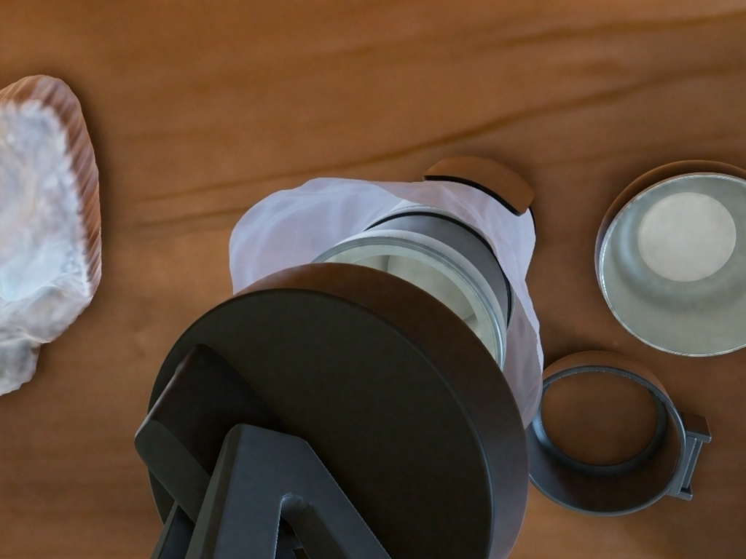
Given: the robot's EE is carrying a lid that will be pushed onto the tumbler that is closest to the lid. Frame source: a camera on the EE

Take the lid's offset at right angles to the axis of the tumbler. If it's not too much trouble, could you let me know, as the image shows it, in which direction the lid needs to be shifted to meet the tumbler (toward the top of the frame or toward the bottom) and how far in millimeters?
Toward the bottom of the frame, 12.1 mm
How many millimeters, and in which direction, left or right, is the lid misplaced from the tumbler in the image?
12.0 mm, right
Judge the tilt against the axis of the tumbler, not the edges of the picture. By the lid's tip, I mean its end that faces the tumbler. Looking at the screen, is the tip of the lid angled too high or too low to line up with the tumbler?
Too low
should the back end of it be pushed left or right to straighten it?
right
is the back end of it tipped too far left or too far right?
left
